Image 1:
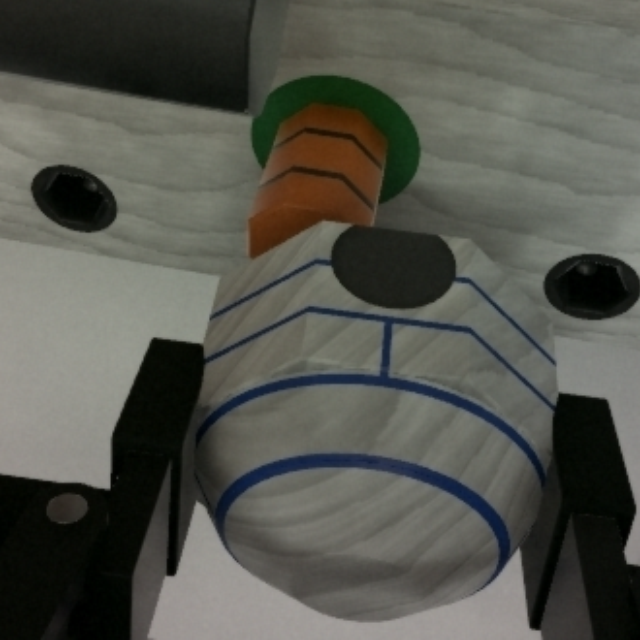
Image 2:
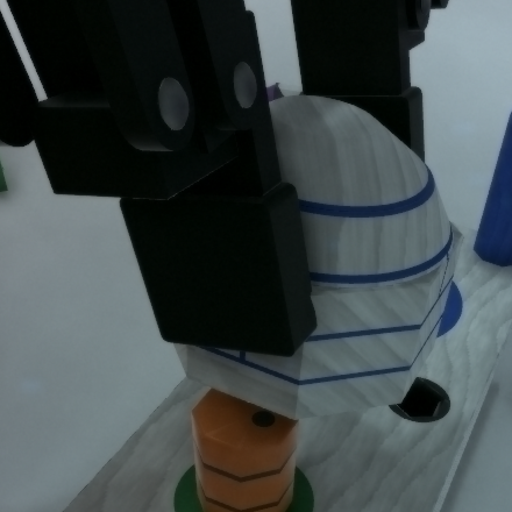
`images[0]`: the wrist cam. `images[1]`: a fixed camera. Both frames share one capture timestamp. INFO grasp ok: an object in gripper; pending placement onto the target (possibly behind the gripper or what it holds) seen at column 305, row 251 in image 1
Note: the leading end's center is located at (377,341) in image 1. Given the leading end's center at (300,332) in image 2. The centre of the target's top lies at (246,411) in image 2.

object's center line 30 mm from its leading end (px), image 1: (356,581)
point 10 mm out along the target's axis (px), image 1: (289,310)
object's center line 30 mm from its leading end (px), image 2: (324,122)
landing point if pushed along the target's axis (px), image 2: (297,378)
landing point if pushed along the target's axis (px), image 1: (387,285)
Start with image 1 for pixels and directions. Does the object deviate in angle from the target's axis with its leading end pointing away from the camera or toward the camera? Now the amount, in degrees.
toward, 0.2°
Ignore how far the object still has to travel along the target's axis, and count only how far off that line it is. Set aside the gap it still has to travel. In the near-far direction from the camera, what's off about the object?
It's too far from the camera.
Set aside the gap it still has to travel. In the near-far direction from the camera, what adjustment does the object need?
Move it nearer the camera.
